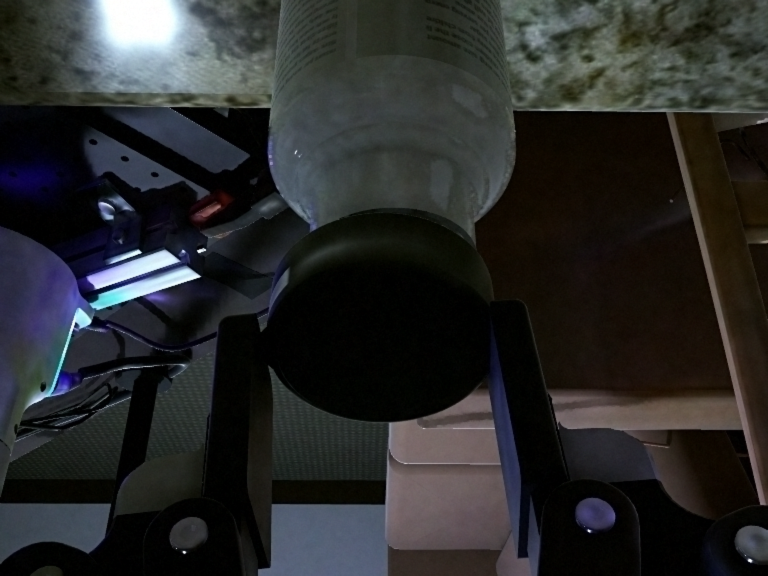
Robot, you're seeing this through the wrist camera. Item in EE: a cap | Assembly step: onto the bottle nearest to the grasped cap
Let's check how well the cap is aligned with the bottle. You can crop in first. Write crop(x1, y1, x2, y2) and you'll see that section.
crop(260, 150, 610, 500)
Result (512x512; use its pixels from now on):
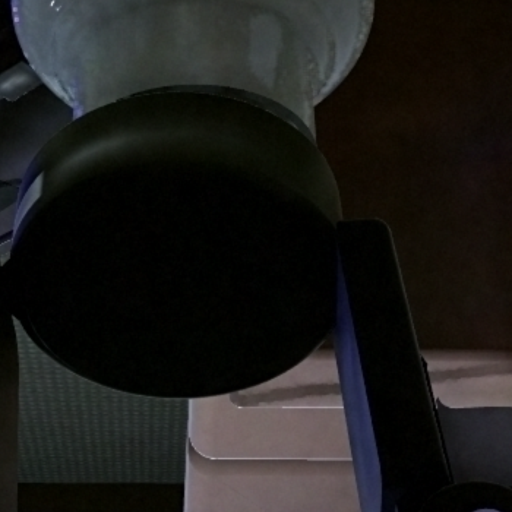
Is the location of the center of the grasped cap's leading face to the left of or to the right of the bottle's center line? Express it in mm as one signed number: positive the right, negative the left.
-2
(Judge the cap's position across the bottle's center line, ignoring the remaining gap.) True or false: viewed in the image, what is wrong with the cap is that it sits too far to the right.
False
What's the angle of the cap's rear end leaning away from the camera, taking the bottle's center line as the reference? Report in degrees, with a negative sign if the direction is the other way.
-14
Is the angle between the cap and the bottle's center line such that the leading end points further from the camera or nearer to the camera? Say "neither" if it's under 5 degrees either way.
Further
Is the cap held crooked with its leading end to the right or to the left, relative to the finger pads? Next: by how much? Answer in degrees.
1 degree right
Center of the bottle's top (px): (193, 159)
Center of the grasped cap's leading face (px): (178, 216)
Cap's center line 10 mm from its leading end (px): (179, 274)
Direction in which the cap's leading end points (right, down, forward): [-0.01, -0.69, 0.73]
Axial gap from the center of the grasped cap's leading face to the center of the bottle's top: 8 mm
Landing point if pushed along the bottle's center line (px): (178, 160)
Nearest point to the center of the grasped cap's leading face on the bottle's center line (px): (194, 215)
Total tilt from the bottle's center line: 14 degrees
